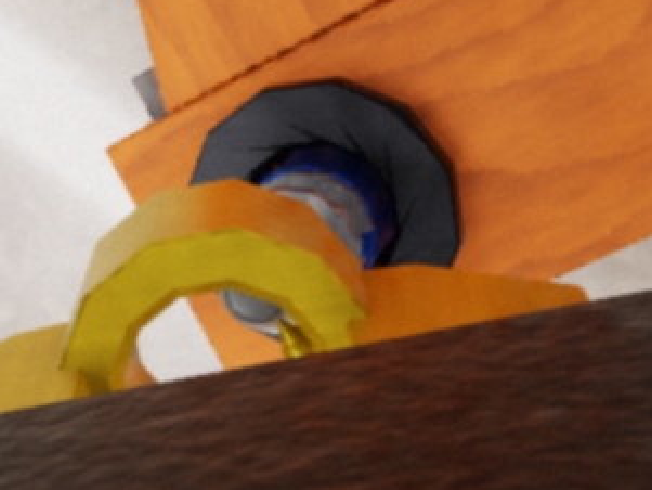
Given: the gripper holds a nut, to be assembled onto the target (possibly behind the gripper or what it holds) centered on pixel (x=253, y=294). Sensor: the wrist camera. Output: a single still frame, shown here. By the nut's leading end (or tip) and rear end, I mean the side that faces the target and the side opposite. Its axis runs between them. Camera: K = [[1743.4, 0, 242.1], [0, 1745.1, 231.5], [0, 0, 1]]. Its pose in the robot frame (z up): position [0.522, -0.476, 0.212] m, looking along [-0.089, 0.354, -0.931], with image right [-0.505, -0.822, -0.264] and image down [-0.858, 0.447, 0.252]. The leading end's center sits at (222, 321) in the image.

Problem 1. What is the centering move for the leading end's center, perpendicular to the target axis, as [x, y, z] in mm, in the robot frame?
[-0.4, 0.1, 0.0]
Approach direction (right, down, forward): [0.26, -0.25, 0.93]
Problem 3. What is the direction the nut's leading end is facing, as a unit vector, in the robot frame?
[0.16, 0.23, -0.96]
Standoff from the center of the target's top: 9 mm
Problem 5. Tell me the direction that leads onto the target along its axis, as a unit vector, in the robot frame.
[0.00, 0.00, -1.00]
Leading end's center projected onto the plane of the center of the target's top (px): (251, 289)
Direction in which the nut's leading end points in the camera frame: [-0.01, -0.27, 0.96]
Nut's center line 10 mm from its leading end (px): (222, 367)
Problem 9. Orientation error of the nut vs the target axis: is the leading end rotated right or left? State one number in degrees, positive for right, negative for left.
-16
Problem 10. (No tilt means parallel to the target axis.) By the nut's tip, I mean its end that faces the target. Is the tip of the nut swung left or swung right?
It's swung left.
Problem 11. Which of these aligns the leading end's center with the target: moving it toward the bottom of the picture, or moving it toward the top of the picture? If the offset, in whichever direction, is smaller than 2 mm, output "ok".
ok
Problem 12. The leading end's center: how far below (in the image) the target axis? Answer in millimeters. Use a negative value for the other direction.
0
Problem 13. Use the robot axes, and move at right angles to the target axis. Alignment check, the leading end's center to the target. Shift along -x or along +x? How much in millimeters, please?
0 mm
